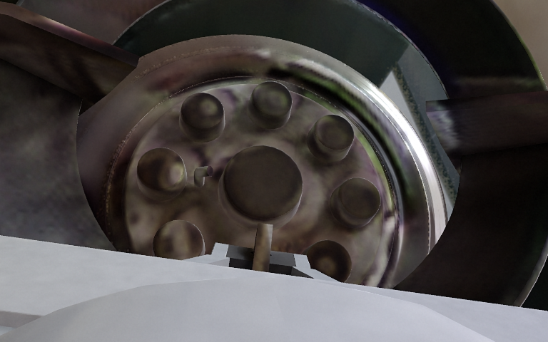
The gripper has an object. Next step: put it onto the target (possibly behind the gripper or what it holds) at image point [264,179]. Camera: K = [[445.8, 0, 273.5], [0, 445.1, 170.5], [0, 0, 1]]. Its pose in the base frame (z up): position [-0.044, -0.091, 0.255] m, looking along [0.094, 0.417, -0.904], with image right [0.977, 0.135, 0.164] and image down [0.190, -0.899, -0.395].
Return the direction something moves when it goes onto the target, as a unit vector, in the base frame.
[0.00, 0.00, -1.00]
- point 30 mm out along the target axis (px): [273, 154]
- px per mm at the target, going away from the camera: 1.8
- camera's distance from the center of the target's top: 22.9 cm
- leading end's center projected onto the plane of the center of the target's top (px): [268, 152]
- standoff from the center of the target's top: 9.1 mm
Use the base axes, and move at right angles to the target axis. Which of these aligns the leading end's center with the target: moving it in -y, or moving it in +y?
-y
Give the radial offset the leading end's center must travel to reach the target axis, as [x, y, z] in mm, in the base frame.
[-0.2, -16.0, 0.0]
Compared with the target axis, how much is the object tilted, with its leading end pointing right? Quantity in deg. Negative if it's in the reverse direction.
3.5
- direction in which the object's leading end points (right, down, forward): [-0.09, 0.38, 0.92]
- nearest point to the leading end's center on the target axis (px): [266, 172]
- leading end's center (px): [271, 144]
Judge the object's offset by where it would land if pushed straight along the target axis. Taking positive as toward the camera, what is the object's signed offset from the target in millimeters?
-15.8 mm
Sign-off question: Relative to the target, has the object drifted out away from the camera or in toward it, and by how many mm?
Out away from the camera, 15.8 mm
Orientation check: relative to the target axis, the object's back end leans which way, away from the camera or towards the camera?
towards
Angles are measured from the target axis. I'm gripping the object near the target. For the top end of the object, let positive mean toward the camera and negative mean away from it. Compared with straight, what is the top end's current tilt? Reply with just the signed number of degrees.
2.1
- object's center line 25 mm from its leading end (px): [276, 120]
